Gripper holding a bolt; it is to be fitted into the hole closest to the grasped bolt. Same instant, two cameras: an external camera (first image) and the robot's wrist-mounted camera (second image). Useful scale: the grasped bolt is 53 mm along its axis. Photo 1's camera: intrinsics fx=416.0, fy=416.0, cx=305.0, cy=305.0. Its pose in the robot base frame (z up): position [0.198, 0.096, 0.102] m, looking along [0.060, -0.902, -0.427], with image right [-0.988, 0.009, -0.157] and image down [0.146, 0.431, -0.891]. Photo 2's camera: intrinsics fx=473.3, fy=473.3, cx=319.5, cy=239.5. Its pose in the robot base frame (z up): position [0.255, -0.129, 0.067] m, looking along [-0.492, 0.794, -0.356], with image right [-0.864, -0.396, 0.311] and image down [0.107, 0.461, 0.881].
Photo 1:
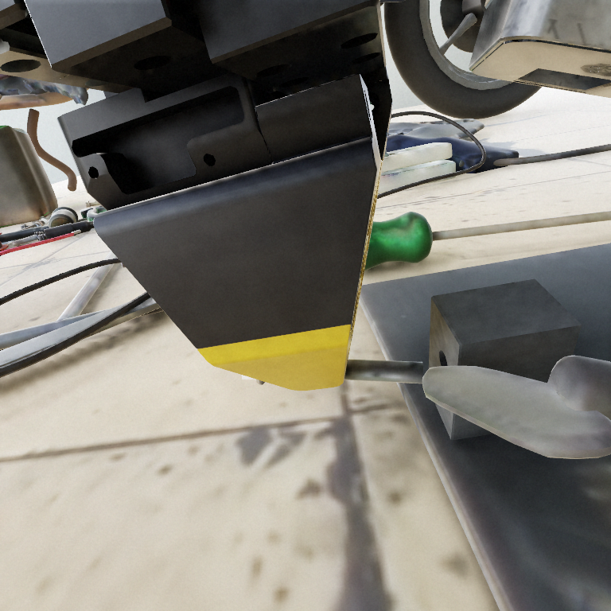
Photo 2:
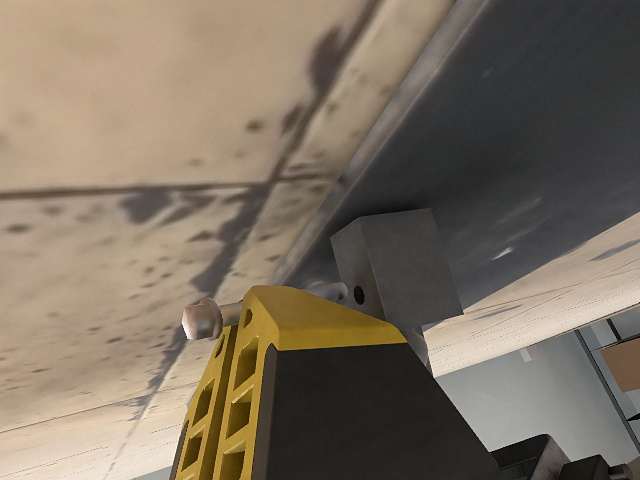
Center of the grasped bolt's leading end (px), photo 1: (422,372)
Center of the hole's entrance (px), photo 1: (443,361)
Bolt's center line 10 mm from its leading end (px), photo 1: (386,371)
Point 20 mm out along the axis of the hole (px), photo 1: (372,373)
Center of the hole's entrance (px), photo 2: (358,295)
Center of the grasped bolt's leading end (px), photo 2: (340,290)
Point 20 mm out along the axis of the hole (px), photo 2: (304,306)
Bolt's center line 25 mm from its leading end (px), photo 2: (279,304)
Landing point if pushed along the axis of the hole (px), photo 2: (356,287)
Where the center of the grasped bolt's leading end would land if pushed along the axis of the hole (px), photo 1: (443,369)
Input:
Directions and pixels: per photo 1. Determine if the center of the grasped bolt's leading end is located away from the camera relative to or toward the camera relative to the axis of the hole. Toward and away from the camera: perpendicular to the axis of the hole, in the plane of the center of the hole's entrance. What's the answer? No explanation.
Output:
Away
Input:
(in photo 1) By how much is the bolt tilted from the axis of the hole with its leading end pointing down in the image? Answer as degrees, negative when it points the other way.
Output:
+12
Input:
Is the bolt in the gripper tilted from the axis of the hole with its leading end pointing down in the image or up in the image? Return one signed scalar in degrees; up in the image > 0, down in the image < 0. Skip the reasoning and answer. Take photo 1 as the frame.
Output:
-12
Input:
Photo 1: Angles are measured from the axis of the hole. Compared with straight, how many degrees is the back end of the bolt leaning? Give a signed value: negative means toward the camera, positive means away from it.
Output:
+9°
